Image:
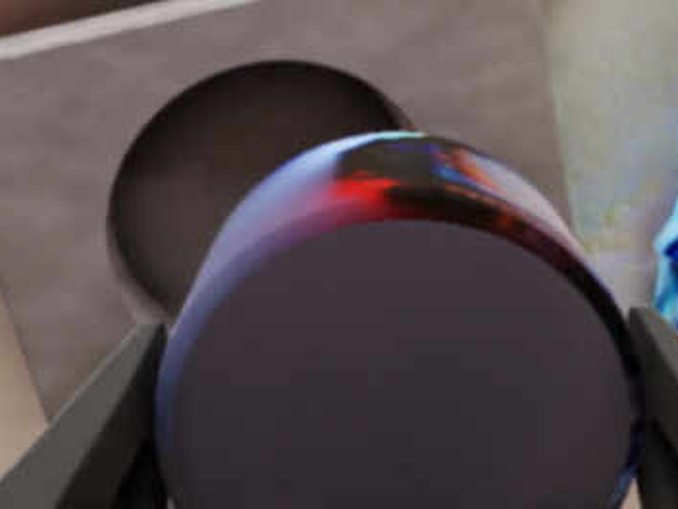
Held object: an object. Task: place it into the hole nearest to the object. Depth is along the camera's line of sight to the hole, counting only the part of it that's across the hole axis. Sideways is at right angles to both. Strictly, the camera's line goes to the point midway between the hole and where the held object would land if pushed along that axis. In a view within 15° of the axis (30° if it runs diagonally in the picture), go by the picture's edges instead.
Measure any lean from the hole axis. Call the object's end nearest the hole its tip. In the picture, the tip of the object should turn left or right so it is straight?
left
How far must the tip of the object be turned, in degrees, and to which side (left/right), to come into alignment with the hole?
12.3 degrees, left
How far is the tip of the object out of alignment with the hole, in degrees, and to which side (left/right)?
12.3 degrees, right
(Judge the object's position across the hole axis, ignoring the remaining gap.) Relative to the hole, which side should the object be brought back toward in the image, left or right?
Left
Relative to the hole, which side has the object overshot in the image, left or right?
Right
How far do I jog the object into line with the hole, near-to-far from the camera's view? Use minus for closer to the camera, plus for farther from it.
-12.3 mm
